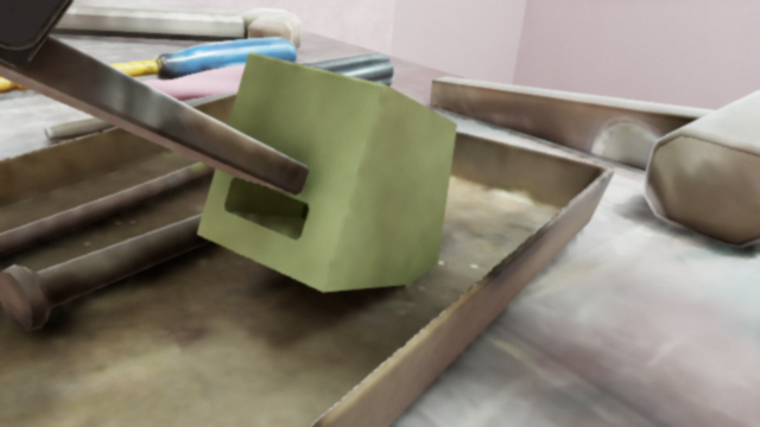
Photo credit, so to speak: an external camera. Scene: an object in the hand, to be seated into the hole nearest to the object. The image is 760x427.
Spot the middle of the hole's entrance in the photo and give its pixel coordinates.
[264, 207]

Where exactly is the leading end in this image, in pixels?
[273, 173]

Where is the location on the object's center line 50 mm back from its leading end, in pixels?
[68, 78]

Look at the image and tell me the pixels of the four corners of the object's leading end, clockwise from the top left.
[249, 152], [310, 167], [299, 197], [239, 178]

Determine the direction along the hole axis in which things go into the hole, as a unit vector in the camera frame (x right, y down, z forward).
[0.46, 0.07, 0.88]

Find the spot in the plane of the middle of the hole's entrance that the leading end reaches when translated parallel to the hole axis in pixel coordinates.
[277, 174]

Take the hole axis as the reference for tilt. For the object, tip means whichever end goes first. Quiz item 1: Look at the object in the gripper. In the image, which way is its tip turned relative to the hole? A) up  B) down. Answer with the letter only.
B

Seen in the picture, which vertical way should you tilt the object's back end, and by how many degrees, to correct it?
Down, 10.8°

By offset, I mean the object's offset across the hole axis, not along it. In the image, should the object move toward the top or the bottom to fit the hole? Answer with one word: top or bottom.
bottom

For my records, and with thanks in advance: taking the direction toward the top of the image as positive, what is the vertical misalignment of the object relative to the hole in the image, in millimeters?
+8.2 mm

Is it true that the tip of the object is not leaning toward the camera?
No

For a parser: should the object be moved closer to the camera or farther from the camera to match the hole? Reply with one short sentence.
It should be moved farther from the camera.

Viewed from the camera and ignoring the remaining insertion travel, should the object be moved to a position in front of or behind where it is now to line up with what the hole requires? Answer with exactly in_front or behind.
behind

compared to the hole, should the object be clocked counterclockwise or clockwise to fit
clockwise

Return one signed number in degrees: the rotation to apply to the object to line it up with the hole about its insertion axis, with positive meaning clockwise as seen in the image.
3.1

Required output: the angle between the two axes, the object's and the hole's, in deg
14.1°
